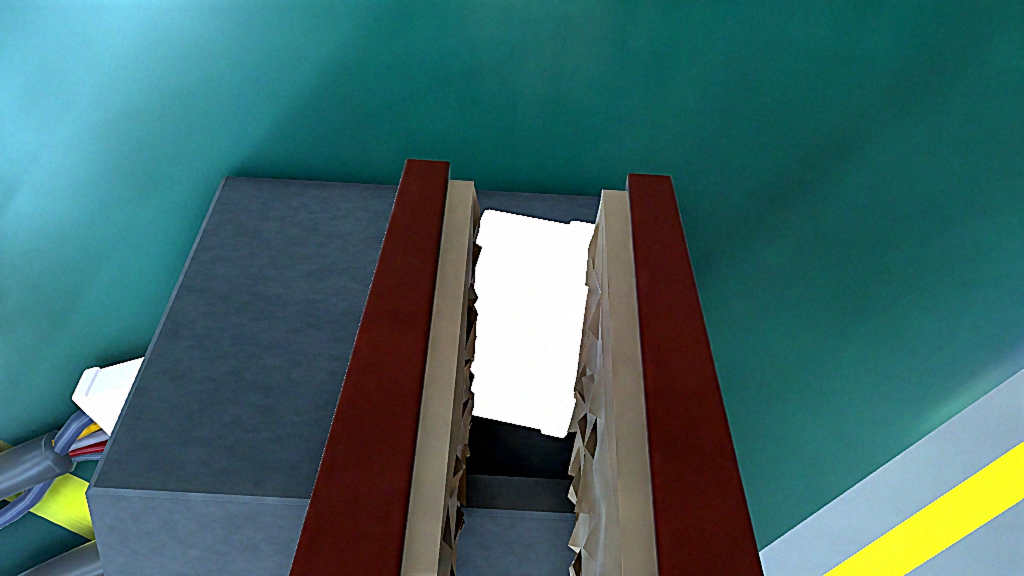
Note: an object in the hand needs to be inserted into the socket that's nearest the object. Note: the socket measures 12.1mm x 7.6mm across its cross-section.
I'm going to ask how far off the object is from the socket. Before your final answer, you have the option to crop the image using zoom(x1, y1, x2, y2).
zoom(310, 160, 680, 530)
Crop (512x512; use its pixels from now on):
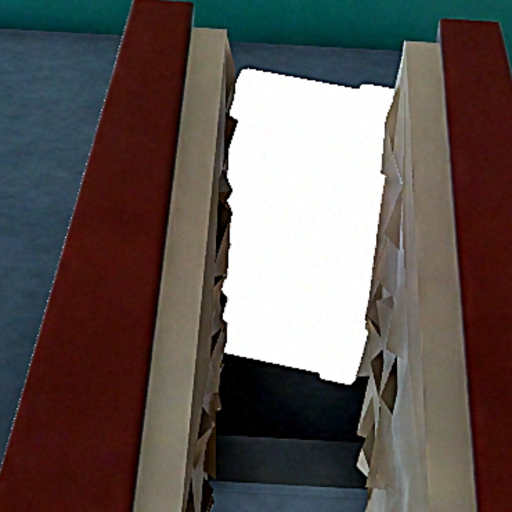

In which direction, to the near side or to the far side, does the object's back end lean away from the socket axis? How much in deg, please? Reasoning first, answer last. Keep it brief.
If it were straight, the object would be seen about 48° from end-on
It's seen about 44° from end-on
Its back end leans 48 - 44 = 4° to the near side, so its leading end points to the far side
So: Near side, 4 deg

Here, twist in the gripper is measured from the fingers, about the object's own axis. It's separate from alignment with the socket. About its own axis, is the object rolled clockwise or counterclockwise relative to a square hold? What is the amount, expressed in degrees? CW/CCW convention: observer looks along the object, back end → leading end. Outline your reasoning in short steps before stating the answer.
Across its leading end, its midline runs from (219, 330) to (361, 360)
Square in the fingers, that would run from (217, 340) to (362, 349)
So it's rolled about 11° clockwise
So: Clockwise, 11 deg

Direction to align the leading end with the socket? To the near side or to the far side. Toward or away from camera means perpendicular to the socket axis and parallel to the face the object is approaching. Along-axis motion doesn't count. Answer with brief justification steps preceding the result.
Leading end at (289, 345), socket at (279, 394)
Gap along the axis ≈ 0.3 mm
Pushed straight in, it lands at (289, 348)
Its miss has a component of 46.4 px to the far side
Scale that way ≈ 10.66 px/mm
Offset = 46.4 / 10.66 = 4.4 mm
So: Near side

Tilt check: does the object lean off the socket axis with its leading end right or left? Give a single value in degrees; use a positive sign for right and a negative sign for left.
-1

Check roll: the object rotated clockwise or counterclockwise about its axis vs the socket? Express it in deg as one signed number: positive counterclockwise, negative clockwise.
-11

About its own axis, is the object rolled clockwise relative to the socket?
Yes

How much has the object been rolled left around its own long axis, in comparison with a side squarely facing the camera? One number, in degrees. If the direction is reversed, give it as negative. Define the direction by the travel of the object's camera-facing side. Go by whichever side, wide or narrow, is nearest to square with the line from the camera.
9

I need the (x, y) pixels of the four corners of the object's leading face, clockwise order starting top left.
(229, 304), (368, 333), (353, 388), (209, 357)

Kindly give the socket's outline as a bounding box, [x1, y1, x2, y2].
[179, 348, 376, 443]

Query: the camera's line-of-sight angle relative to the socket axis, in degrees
46 deg

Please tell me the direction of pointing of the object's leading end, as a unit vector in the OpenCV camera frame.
[-0.06, 0.76, 0.65]

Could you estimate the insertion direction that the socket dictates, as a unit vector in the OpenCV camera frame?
[-0.05, 0.80, 0.59]
